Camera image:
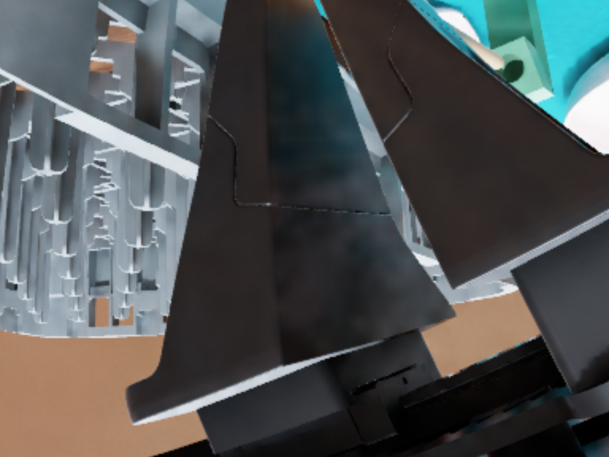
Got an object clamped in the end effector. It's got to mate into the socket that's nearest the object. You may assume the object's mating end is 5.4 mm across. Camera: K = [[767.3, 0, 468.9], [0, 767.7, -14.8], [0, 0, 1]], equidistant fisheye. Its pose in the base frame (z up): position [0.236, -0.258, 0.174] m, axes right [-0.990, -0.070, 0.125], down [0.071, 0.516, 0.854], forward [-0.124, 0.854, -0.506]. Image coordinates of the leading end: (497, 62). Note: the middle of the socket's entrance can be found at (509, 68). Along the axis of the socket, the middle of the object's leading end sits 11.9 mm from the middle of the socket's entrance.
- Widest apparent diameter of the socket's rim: 30 px
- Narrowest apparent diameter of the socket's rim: 29 px
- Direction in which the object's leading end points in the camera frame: [0.25, 0.21, 0.95]
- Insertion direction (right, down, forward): [0.24, 0.24, 0.94]
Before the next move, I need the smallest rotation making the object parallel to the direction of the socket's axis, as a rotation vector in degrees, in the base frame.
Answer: [2, 1, -1]
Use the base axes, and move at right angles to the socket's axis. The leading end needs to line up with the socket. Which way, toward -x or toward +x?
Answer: -x
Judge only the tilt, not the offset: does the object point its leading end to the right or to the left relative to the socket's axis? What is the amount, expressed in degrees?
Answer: Right, 0.4°
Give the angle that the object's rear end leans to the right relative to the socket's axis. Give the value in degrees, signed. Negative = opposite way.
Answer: -0.4
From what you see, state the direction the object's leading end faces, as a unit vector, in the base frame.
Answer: [-0.35, 0.90, -0.27]
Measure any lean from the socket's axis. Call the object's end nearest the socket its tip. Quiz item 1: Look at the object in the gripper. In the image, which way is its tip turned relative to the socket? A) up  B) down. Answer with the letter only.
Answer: A
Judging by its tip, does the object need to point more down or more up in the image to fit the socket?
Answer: down
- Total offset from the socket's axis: 1.9 mm
